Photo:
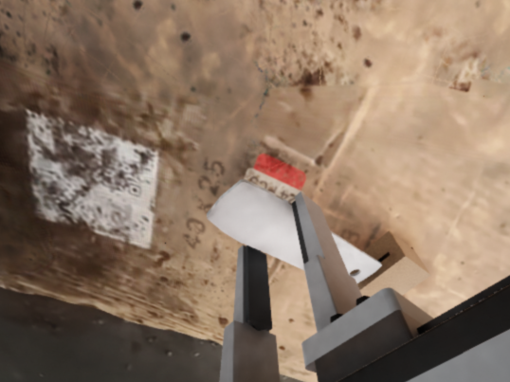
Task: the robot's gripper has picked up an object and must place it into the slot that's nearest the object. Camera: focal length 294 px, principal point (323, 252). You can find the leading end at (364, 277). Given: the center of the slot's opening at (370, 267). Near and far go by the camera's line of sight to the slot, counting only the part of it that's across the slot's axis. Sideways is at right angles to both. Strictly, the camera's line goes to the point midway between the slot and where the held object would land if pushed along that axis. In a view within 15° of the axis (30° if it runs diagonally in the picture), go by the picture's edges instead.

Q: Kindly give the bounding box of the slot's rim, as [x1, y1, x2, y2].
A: [352, 251, 390, 282]
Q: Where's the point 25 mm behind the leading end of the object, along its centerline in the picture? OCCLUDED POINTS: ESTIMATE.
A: (346, 267)
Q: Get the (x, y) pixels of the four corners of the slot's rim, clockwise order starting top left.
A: (352, 279), (388, 251), (390, 254), (354, 282)
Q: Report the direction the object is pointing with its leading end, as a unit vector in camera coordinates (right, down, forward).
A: [0.58, 0.33, 0.75]
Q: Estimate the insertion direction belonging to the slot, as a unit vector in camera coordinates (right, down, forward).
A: [0.66, 0.37, 0.65]
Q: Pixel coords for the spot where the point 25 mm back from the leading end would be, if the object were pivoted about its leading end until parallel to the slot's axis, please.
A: (342, 266)
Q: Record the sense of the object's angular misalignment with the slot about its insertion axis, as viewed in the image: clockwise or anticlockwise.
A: clockwise
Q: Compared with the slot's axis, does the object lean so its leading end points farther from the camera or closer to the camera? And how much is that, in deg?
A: 7° farther
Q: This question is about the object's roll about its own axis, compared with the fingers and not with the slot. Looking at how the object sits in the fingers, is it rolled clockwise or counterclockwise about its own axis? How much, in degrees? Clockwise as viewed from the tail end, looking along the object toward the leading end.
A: 2° clockwise
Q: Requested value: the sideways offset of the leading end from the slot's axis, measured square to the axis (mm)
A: 9.0
